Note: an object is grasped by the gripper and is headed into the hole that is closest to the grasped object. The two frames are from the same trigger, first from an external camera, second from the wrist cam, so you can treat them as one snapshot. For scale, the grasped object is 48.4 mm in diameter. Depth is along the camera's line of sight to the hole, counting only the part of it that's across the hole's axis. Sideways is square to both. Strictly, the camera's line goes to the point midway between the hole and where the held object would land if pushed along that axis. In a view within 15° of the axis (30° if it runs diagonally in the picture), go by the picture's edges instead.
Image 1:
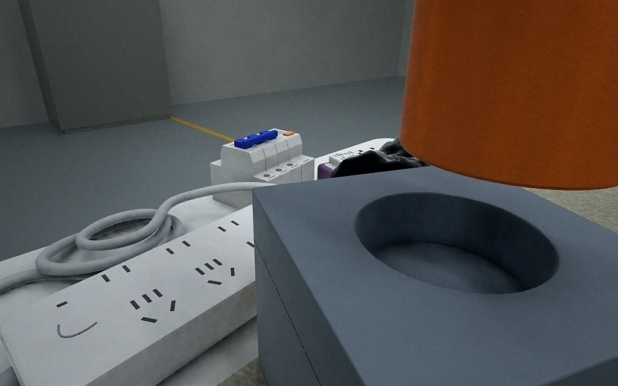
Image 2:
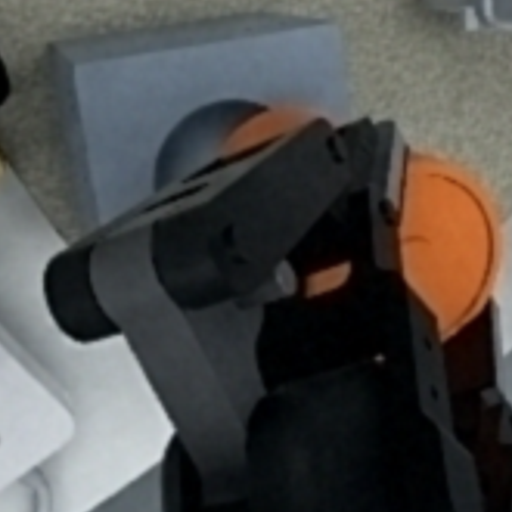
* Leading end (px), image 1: [505, 149]
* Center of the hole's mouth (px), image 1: [449, 231]
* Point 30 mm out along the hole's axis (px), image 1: [471, 125]
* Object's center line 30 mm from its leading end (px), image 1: [539, 5]
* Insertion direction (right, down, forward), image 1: [-0.02, 0.91, 0.42]
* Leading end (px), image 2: [287, 184]
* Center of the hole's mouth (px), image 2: [231, 178]
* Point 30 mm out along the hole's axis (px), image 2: [262, 200]
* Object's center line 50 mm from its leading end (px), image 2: [355, 228]
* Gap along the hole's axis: 26.7 mm
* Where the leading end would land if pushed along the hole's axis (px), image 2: [258, 166]
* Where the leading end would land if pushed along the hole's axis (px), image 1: [481, 248]
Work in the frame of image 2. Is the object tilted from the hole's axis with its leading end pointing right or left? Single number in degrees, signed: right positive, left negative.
1
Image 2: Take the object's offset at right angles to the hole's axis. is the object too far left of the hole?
no
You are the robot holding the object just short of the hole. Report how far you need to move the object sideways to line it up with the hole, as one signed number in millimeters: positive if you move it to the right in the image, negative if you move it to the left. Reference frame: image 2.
-9.3 mm
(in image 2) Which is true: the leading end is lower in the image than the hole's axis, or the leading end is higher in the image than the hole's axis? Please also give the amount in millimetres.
Higher, 3.4 mm
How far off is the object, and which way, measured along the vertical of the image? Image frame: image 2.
3.4 mm toward the top
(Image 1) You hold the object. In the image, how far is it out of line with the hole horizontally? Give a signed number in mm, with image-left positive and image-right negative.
-8.5 mm
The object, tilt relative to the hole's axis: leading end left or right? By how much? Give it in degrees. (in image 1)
Right, 1 deg
